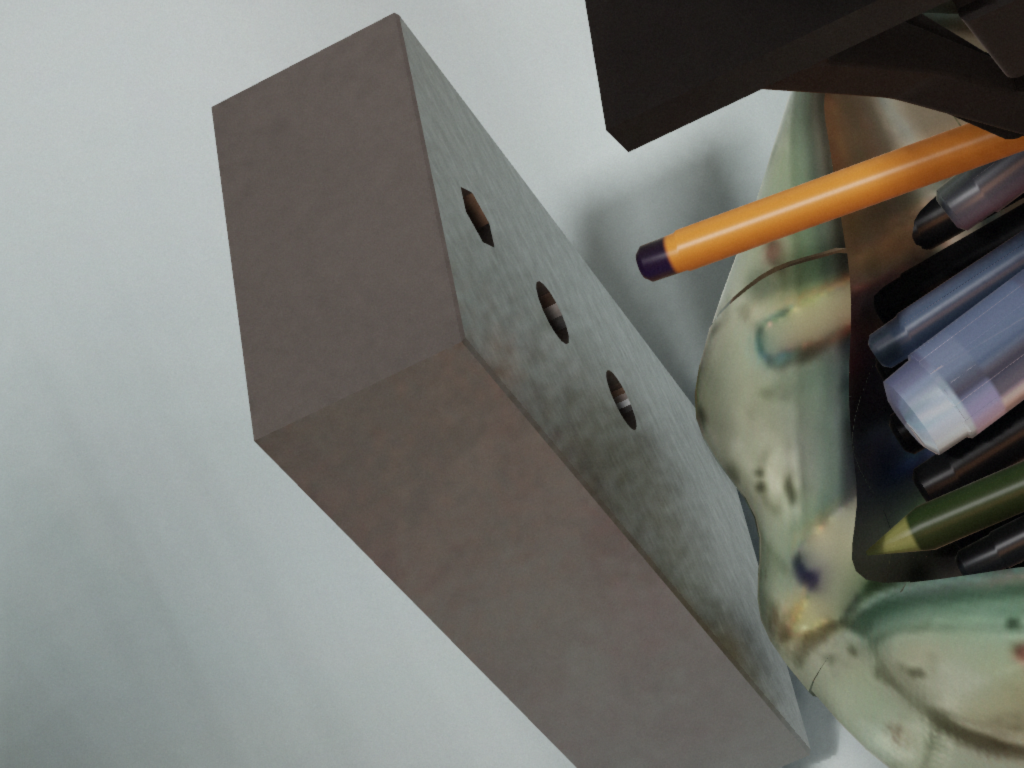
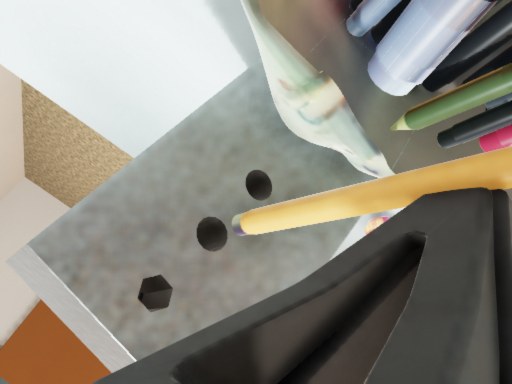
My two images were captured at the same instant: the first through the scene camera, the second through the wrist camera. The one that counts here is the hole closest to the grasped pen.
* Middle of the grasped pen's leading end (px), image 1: [640, 265]
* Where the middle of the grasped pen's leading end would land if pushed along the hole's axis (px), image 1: [550, 309]
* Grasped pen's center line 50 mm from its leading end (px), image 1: [916, 165]
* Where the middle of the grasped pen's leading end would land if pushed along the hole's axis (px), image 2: [210, 234]
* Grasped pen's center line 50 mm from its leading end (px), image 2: [366, 197]
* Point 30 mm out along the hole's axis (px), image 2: [262, 216]

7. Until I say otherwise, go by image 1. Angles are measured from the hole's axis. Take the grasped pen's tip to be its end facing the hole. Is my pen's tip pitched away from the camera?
Yes.

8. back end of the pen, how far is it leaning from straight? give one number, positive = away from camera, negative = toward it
-3°
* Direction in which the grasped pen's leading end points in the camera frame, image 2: [-0.63, 0.18, 0.76]
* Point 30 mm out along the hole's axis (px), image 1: [707, 238]
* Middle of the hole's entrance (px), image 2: [212, 233]
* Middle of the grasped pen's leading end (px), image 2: [237, 225]

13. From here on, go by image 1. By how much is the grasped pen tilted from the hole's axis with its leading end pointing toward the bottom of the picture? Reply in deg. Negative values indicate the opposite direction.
-5

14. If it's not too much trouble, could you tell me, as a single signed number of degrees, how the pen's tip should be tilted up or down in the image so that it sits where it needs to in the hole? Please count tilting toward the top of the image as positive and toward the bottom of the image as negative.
-5°
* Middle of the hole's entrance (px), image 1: [552, 312]

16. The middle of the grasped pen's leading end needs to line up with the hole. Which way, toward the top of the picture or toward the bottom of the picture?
Down

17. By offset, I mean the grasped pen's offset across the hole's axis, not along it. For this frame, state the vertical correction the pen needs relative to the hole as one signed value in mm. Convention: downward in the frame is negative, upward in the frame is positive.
-0.7 mm

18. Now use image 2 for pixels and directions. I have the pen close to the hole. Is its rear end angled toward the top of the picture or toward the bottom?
Bottom

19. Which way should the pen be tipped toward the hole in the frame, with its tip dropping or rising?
dropping
